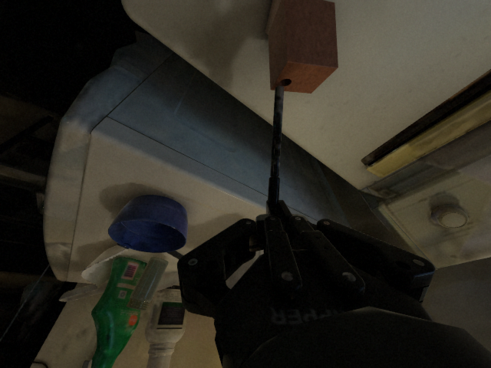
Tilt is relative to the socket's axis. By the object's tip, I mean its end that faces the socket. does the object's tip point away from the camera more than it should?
no
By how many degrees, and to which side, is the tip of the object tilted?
6° to the right
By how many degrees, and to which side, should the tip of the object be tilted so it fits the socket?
6° to the left
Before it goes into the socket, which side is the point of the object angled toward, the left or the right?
It's angled toward the right.
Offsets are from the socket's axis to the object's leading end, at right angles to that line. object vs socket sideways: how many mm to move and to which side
5.3 mm, right
